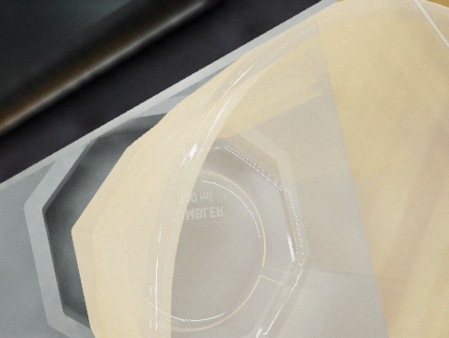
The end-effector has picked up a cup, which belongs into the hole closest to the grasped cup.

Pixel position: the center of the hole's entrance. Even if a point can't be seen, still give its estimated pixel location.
x=178, y=231
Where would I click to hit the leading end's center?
x=193, y=249
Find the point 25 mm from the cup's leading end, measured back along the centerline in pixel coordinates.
x=233, y=255
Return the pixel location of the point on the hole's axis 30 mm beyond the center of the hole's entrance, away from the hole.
x=202, y=230
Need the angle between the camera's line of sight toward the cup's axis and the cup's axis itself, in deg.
23
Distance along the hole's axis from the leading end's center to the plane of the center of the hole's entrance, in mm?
Can't tell exactly from nearly end-on: probably 0 to 16 mm. A side view would settle it.
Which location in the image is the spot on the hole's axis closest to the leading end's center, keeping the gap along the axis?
x=183, y=231
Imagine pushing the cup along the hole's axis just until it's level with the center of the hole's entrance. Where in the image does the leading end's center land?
x=188, y=248
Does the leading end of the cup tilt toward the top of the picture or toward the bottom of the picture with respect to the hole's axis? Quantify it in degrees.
2° up
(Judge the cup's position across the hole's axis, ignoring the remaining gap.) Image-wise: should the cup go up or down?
Up
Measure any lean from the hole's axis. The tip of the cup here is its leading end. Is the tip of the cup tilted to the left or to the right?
The tip is tilted to the left.
